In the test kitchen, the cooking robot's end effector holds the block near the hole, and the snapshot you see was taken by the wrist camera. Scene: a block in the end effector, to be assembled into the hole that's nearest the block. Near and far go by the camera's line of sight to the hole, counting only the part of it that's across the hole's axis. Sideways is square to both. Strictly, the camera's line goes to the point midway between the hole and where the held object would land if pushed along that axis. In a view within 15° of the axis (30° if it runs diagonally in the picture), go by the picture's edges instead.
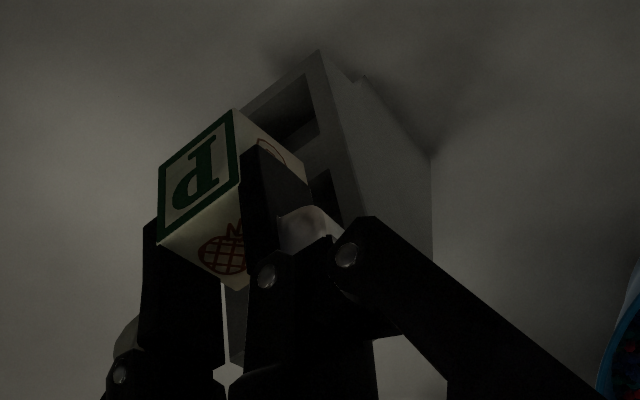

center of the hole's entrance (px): (292, 238)
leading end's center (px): (272, 226)
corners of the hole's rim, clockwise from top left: (244, 225), (329, 167), (351, 254), (254, 314)
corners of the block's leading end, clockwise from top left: (231, 216), (304, 163), (320, 238), (238, 293)
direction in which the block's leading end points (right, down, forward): [0.62, 0.48, 0.62]
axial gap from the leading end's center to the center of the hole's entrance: 6.1 mm
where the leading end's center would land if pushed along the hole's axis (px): (286, 236)
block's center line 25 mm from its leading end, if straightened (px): (208, 181)

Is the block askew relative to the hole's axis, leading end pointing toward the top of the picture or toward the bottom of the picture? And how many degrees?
up, 0.6°

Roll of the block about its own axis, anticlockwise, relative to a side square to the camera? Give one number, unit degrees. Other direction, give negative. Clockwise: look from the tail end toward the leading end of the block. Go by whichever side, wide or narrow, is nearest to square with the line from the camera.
-32.9

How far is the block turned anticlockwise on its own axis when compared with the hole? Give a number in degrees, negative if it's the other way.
-0.2

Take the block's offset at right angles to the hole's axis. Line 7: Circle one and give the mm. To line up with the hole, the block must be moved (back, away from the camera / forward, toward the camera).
Forward, toward the camera, 3.3 mm

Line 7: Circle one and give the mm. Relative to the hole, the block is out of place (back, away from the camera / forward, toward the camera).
Back, away from the camera, 3.3 mm
